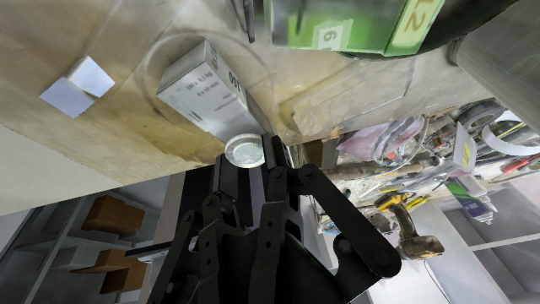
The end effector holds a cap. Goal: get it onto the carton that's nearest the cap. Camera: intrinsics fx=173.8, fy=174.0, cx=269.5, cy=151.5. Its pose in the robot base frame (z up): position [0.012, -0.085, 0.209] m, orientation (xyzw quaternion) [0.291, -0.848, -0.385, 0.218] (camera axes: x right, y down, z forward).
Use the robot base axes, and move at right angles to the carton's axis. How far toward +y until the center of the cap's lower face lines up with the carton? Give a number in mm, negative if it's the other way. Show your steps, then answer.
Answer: Move to the right ≈ 0.7 mm, along [-0.77, -0.64, 0.00]
Move away from the viewer ≈ -3.9 mm, along [-0.64, 0.77, 0.00]
y: 0.7 × -0.64 + -3.9 × 0.77 = -3.5 mm
Final answer: -3.5

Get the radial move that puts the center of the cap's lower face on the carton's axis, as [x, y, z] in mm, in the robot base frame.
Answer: [1.9, -3.4, 0.0]

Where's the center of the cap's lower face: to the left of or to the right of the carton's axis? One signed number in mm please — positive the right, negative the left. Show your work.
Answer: Leading end at (248, 149), carton at (248, 140)
Gap along the axis ≈ 7.2 mm
Pushed straight on, it lands at (247, 143)
Its miss has a component of 0.8 px to the left
Scale that way ≈ 1.13 px/mm
Offset = 0.8 / 1.13 = 0.7 mm
Final answer: -0.7

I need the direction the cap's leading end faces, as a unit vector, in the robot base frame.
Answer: [-0.07, 0.05, -1.00]

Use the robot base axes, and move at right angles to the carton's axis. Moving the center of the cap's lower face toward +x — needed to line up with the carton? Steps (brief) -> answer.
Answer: Move to the right ≈ 0.7 mm, along [-0.77, -0.64, 0.00]
Move away from the viewer ≈ -3.9 mm, along [-0.64, 0.77, 0.00]
x: 0.7 × -0.77 + -3.9 × -0.64 = 2.0 mm
Final answer: yes

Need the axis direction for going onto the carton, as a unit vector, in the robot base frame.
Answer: [0.00, 0.00, -1.00]

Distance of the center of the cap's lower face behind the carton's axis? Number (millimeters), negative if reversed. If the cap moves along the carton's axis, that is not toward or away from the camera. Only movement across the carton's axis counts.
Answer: 3.9

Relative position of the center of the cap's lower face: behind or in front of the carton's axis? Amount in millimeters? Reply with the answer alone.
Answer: 3.9 mm behind
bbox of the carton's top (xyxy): [205, 107, 282, 164]
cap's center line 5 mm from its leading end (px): (248, 154)
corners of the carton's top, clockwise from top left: (205, 130), (246, 107), (282, 149), (249, 164)
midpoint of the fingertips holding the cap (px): (248, 154)
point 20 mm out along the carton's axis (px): (249, 159)
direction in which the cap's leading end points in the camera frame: [-0.12, -0.73, 0.67]
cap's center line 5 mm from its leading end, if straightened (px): (248, 154)
